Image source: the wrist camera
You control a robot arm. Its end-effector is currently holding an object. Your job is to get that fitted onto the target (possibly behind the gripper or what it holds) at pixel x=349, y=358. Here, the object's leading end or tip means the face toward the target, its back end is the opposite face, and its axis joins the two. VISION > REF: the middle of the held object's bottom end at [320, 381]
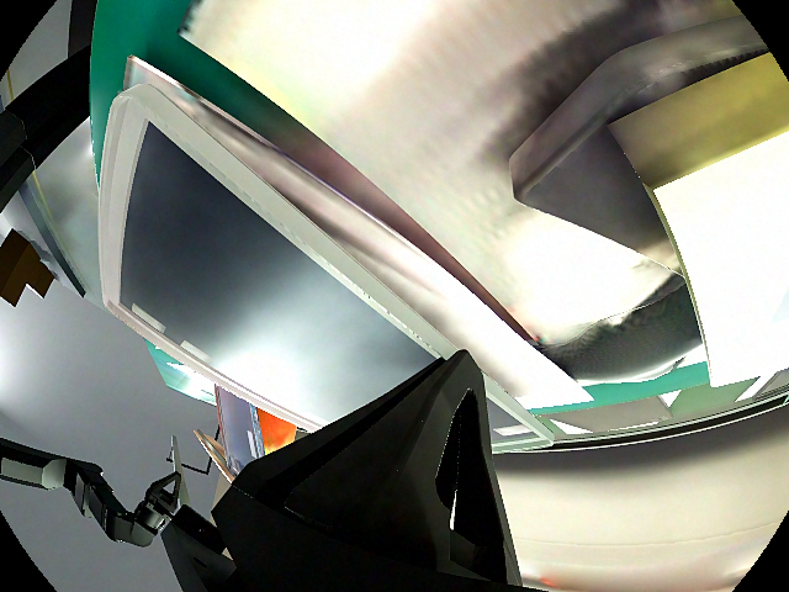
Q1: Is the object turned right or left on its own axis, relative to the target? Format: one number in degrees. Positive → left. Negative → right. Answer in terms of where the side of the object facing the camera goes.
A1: -5
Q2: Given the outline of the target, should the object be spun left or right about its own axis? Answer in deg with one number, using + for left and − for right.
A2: 5
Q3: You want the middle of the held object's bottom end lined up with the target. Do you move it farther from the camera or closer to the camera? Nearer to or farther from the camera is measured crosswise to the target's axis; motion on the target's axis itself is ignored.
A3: farther
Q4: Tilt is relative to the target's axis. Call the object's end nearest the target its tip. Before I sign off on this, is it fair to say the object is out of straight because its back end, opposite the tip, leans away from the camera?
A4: No
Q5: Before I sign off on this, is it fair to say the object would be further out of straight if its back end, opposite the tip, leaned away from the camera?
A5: No
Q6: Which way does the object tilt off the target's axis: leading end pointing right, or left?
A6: right
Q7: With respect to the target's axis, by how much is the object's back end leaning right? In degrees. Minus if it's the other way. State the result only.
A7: -2
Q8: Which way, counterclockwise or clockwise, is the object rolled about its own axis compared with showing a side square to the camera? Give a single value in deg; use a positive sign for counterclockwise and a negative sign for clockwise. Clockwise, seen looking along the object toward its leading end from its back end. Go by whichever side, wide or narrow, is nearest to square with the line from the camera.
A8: -30
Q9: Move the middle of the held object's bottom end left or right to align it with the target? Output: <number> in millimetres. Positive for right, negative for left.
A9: 12.7
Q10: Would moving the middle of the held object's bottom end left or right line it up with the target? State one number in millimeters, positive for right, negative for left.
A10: 12.7
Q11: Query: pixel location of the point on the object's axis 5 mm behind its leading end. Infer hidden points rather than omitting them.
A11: [317, 389]
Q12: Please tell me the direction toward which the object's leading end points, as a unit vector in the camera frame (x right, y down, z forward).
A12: [0.17, -0.75, 0.63]
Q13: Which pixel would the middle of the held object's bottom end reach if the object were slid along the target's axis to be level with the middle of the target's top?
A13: [330, 343]
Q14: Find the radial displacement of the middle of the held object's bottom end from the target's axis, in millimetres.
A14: 21.6
